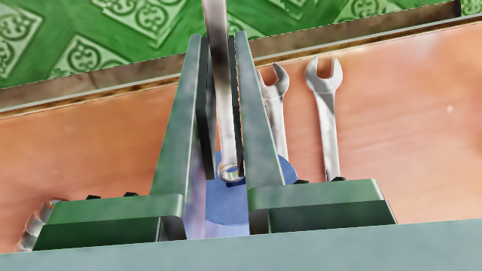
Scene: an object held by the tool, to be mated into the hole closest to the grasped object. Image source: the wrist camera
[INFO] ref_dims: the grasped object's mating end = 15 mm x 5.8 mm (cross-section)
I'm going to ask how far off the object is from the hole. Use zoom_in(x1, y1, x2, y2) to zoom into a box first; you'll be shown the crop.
zoom_in(160, 90, 280, 210)
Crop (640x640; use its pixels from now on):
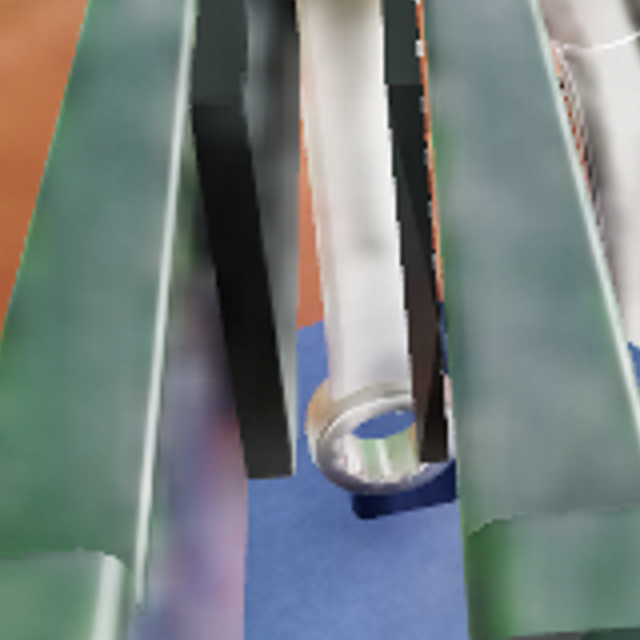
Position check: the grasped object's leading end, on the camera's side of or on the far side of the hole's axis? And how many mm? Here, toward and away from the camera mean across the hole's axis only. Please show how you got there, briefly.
Leading end at (391, 476), hole at (427, 484)
Gap along the axis ≈ 1.7 mm
Pushed straight in, it lands at (392, 489)
Its miss has a component of 1.5 px towards the camera
Scale that way ≈ 6.85 px/mm
Offset = 1.5 / 6.85 = 0.2 mm
Answer: 0.2 mm to the camera's side
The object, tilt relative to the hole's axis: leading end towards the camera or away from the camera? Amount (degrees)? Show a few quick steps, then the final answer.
If it were straight, the object would be seen about 48° from end-on
It's seen about 41° from end-on
Its tail end leans 48 - 41 = 7° towards the camera, so its leading end points away from the camera
Answer: 7° away
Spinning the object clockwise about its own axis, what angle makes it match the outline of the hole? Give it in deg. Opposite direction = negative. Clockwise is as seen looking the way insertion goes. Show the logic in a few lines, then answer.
Across its leading end, its midline runs from (346, 485) to (435, 468)
Matched to the hole, that would run from (346, 486) to (435, 467)
So it's rolled about 2° clockwise
Answer: -2
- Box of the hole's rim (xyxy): [344, 447, 512, 522]
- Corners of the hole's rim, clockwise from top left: (344, 479), (496, 447), (512, 489), (356, 522)
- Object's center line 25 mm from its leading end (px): (369, 295)
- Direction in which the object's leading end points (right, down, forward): [0.06, 0.73, 0.68]
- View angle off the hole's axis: 48°
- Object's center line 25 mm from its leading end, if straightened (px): (367, 273)
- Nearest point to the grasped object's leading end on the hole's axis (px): (426, 471)
